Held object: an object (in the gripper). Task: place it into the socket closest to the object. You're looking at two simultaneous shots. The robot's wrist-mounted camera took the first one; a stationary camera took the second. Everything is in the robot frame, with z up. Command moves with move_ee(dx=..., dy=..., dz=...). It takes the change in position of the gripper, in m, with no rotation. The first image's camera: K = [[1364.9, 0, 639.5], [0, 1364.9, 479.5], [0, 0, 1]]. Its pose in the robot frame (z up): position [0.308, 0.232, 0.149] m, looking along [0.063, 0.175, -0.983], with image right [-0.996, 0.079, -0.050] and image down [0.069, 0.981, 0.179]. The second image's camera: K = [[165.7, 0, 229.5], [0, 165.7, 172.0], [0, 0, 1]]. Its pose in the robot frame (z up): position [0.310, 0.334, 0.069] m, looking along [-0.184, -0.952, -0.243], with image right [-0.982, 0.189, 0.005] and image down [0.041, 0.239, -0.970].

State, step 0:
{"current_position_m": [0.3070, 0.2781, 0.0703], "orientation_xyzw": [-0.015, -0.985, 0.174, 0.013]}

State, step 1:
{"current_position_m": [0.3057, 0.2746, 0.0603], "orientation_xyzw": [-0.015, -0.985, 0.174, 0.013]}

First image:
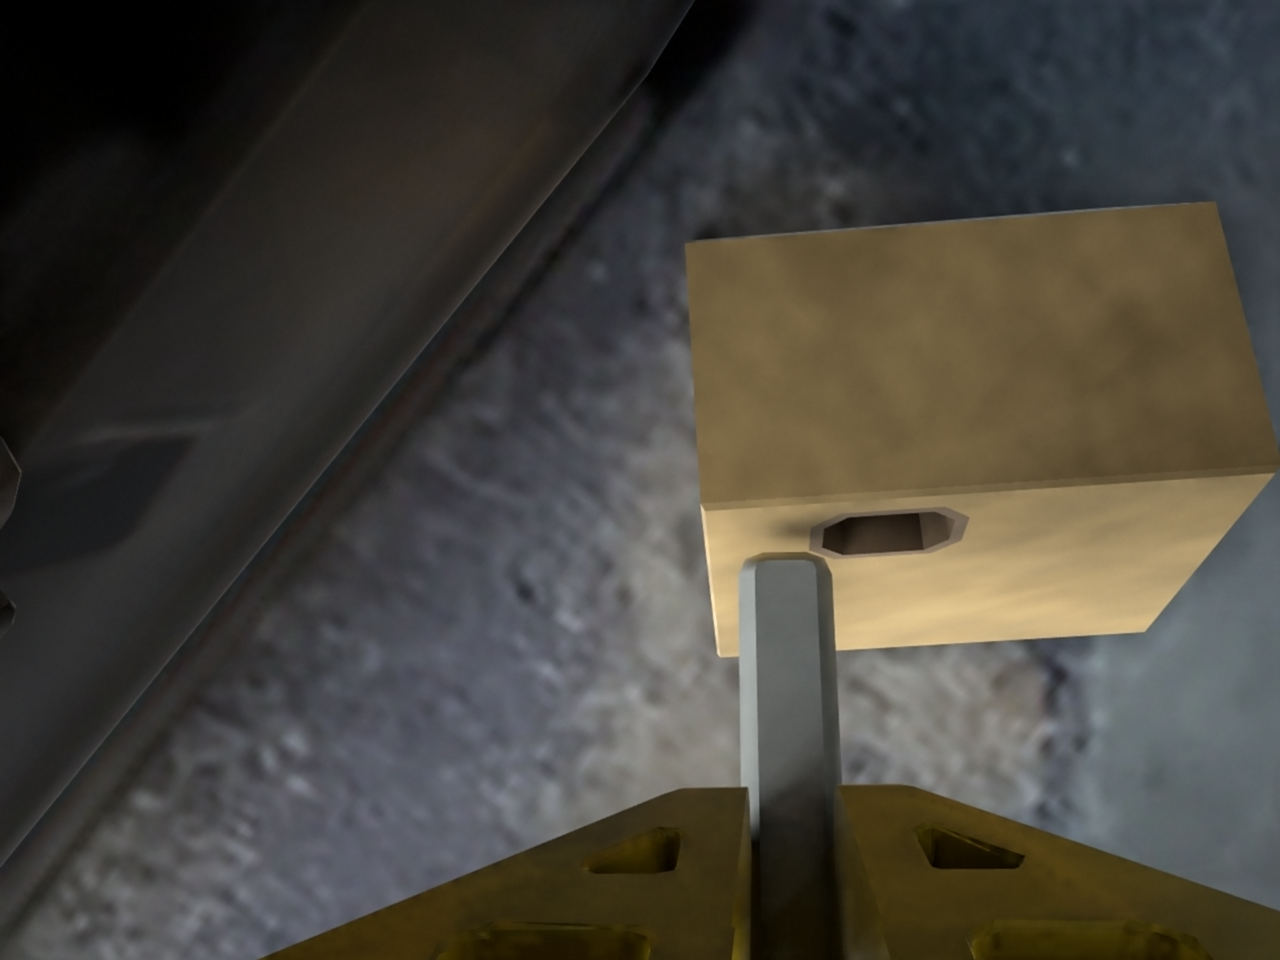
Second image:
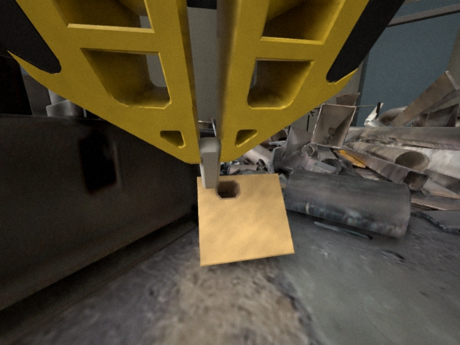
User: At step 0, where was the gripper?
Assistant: [0.3070, 0.2781, 0.0703]
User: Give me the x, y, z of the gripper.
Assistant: [0.3057, 0.2746, 0.0603]
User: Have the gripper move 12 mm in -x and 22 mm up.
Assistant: move_ee(dx=-0.0120, dy=0.0000, dz=0.0220)
